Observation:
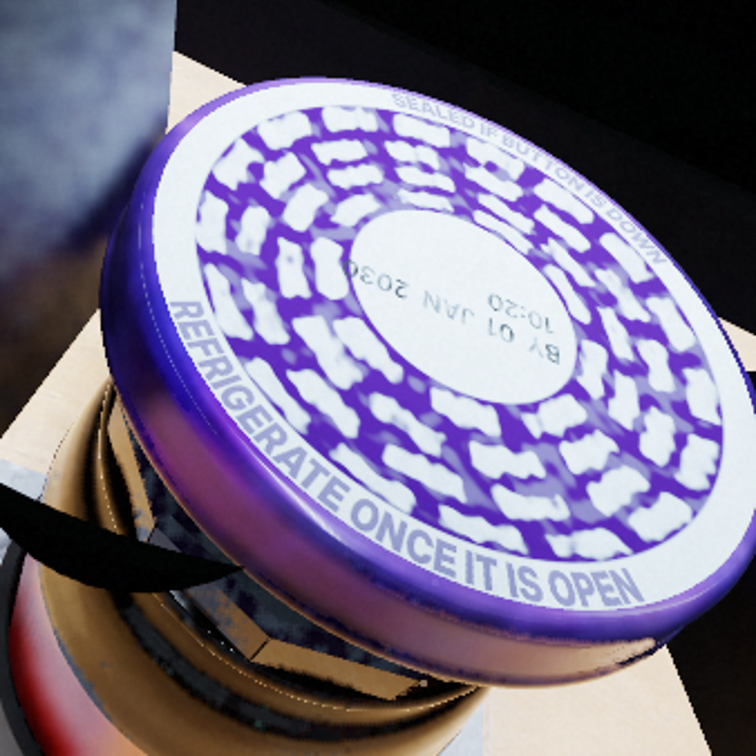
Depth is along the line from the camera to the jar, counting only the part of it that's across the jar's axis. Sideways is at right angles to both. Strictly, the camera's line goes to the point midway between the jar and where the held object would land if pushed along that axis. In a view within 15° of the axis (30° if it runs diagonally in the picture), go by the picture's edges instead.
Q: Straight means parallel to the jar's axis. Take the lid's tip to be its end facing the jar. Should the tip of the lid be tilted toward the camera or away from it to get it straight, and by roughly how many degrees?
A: Away from the camera, 4°
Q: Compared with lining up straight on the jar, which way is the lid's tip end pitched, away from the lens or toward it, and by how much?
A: Toward the lens, 4°
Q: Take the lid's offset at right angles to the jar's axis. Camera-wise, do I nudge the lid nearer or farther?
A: farther
